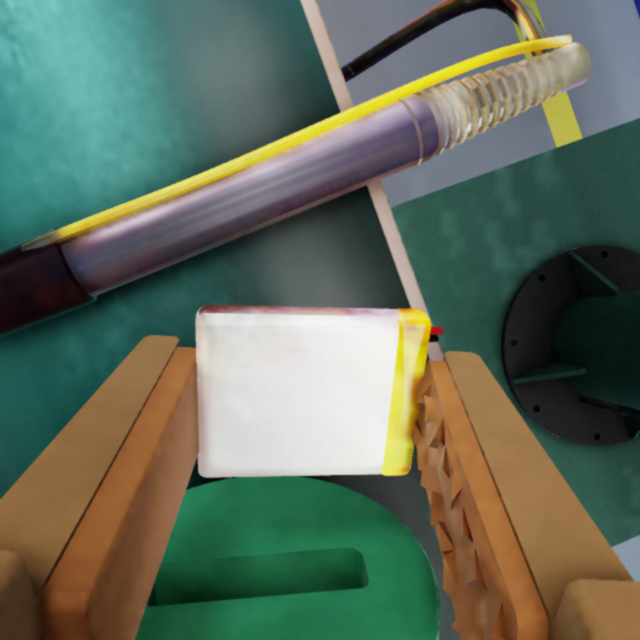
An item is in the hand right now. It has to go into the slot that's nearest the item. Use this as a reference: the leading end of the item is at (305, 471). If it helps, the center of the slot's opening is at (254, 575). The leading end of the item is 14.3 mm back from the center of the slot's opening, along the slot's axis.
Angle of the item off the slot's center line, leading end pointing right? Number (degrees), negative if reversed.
-4
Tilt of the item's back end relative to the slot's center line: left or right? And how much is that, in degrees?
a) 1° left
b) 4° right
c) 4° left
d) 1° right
b
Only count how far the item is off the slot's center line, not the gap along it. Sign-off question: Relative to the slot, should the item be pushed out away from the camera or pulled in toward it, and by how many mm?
In toward the camera, 1.6 mm
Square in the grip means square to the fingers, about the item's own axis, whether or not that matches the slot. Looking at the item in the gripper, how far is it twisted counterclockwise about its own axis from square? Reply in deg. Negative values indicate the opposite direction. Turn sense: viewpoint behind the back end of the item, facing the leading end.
8
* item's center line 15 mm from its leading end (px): (311, 362)
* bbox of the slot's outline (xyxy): [137, 548, 368, 605]
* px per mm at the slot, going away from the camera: 5.5
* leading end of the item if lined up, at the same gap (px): (249, 481)
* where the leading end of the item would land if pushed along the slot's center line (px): (307, 562)
